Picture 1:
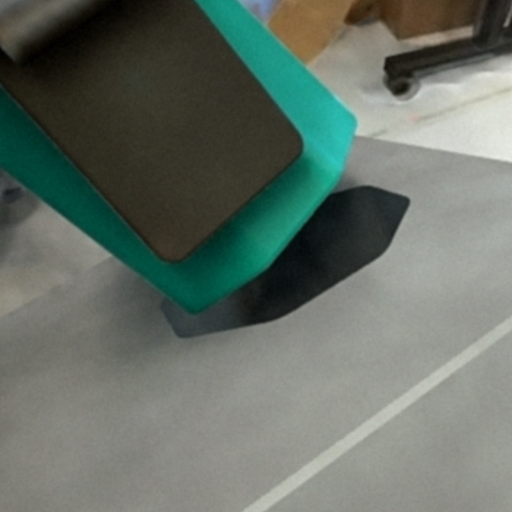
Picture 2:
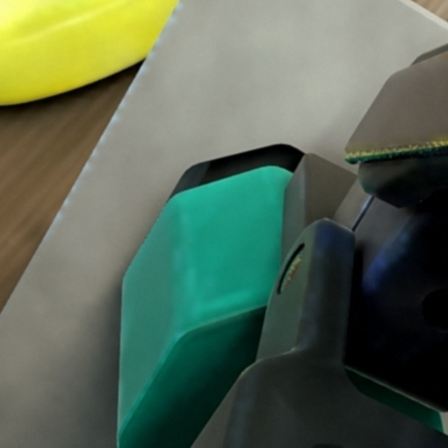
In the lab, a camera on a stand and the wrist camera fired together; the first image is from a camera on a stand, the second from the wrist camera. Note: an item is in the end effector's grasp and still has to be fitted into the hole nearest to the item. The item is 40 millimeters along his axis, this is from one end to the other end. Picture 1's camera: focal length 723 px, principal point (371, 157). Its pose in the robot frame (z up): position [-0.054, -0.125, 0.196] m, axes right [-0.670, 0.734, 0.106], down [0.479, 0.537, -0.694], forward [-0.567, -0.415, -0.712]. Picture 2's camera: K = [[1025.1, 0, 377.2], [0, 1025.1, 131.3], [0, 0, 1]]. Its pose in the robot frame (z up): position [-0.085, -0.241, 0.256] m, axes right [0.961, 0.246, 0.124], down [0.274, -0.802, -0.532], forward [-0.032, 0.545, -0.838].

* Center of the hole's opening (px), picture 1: (284, 252)
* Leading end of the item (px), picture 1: (266, 209)
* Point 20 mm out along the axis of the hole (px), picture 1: (227, 138)
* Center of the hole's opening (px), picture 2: (266, 275)
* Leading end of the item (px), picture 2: (254, 286)
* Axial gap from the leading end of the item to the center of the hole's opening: 7.4 mm
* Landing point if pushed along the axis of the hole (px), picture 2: (262, 274)
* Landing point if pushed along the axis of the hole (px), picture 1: (286, 250)
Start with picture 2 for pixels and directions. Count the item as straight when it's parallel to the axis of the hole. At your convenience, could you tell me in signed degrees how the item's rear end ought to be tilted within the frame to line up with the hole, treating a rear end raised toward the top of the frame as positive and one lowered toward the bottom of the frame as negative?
+14°
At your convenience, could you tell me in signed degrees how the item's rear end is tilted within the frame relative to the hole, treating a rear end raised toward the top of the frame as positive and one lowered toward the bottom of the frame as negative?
-14°
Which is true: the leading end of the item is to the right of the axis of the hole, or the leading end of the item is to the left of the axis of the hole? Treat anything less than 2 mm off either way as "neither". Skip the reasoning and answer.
neither
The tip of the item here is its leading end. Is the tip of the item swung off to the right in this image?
No.
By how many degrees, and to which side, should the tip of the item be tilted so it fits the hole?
16° to the right
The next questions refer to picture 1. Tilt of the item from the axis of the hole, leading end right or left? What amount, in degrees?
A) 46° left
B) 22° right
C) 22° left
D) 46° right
B
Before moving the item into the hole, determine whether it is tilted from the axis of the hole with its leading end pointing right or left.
Right
